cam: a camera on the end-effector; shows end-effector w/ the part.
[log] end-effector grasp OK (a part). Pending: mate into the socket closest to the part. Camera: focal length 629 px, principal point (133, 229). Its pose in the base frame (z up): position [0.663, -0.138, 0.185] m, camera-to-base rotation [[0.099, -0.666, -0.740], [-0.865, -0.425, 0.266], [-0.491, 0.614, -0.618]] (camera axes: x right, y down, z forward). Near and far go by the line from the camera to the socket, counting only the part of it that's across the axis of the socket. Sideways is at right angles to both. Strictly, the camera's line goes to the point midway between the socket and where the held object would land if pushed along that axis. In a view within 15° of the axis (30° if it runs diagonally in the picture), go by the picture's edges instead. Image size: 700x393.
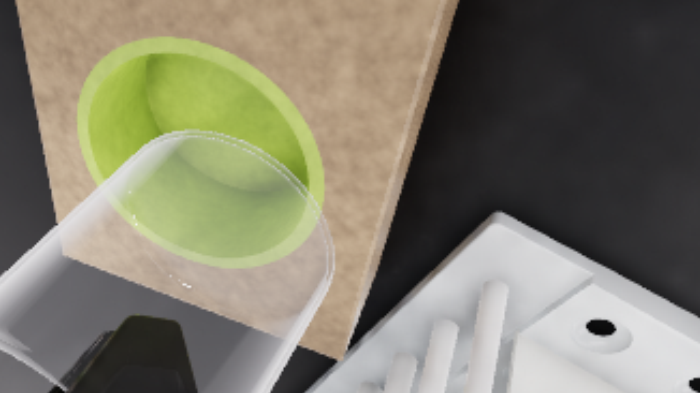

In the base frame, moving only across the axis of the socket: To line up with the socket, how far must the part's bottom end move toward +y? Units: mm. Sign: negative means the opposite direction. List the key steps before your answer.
Move to the right ≈ -19.7 mm, along [-0.26, -0.97, 0.00]
Move further from the camera ≈ -9.4 mm, along [-0.97, 0.26, 0.00]
y: -19.7 × -0.97 + -9.4 × 0.26 = 16.7 mm
So: 16.7

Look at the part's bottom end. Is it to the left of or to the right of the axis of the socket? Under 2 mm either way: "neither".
right

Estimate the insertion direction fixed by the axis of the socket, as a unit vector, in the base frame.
[0.00, 0.00, -1.00]

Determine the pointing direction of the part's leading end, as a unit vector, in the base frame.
[-0.01, -0.07, -1.00]

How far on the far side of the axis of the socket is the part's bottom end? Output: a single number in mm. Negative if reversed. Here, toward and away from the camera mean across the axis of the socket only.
9.4

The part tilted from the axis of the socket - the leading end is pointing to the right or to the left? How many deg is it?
4° right

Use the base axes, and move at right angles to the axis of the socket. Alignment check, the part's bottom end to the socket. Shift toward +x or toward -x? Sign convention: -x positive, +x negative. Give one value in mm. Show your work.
Move to the right ≈ -19.7 mm, along [-0.26, -0.97, 0.00]
Move further from the camera ≈ -9.4 mm, along [-0.97, 0.26, 0.00]
x: -19.7 × -0.26 + -9.4 × -0.97 = 14.2 mm
So: -14.2

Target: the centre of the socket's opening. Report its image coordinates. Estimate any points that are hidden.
(190, 166)

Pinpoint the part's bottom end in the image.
(224, 228)

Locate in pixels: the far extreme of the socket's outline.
(149, 230)

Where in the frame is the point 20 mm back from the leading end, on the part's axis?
(192, 267)

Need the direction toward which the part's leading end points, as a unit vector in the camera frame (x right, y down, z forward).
[0.55, -0.58, 0.60]

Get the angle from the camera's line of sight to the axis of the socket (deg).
44

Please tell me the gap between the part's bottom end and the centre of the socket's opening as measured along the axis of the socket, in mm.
3.9

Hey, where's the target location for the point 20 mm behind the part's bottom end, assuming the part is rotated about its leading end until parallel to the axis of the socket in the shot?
(197, 270)

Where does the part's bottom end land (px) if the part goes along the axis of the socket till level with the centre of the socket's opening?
(229, 220)

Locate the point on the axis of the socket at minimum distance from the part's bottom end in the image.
(184, 173)

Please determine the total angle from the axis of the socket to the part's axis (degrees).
4
